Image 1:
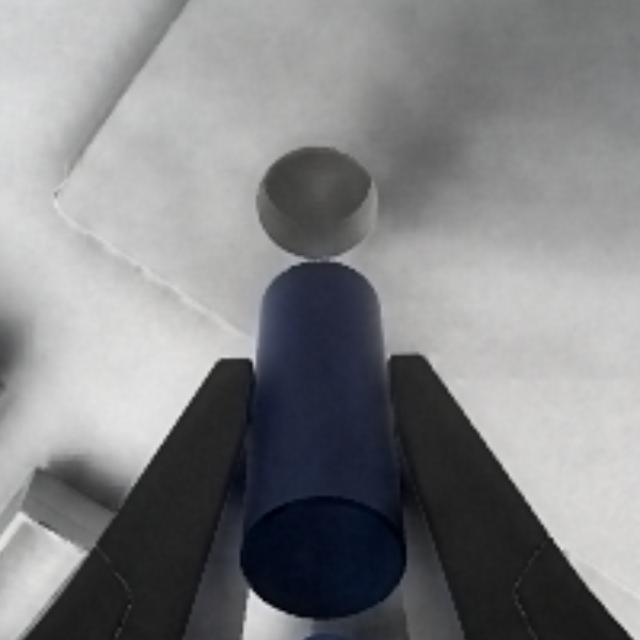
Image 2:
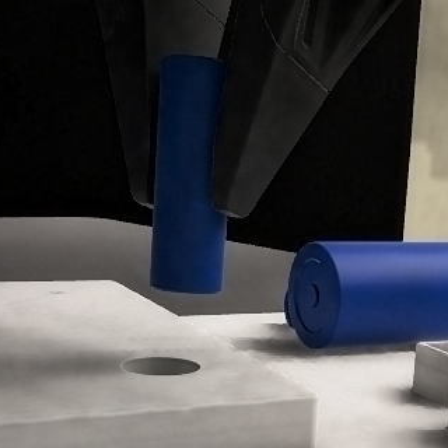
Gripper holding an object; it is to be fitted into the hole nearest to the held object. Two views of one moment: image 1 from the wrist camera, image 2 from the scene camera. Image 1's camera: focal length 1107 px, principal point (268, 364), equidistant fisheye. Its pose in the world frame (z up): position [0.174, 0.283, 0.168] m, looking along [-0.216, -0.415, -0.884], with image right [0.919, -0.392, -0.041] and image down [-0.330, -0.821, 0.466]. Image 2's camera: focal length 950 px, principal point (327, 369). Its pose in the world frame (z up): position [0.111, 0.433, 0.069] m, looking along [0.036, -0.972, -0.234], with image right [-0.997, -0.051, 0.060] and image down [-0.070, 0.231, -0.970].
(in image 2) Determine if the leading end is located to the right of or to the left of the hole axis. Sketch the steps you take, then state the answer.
Leading end at (186, 289), hole at (160, 365)
Gap along the axis ≈ 15.4 mm
Pushed straight in, it lands at (184, 357)
Its miss has a component of 23.5 px to the right
Scale that way ≈ 4.58 px/mm
Offset = 23.5 / 4.58 = 5.1 mm
=> Right
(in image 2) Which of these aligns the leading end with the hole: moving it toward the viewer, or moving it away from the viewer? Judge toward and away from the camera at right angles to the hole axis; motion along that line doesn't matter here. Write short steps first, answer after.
Image 2: leading end at (186, 289), hole at (160, 365)
Image 1: leading end at (320, 312), hole at (317, 203)
Let g be the gap along the axis, d the offset away from image 2's camera, and s the offset to the right in image 2
s ≈ 5.1 mm
In image 2 it looks 16.9 mm out along the axis: 0.97 g + 0.24 d = 16.9
In image 1 it looks 14.4 mm out along the axis: 0.33 g + 0.78 d + 0.52 s = 14.4
Solving: g = 15.3 mm, d = 8.6 mm
=> Toward
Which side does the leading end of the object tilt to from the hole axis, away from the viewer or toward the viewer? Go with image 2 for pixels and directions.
Toward
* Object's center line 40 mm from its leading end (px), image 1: (322, 505)
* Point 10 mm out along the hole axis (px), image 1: (317, 228)
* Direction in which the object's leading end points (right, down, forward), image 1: [0.03, -0.53, 0.85]
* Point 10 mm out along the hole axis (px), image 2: (161, 320)
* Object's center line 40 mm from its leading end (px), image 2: (197, 104)
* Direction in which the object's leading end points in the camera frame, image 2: [-0.08, 0.98, 0.17]
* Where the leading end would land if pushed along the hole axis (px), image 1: (320, 267)
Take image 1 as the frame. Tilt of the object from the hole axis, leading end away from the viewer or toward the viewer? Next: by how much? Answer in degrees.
Toward, 4 deg
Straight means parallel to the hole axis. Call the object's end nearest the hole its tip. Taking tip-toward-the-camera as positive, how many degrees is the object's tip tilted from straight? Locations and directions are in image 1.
4 degrees
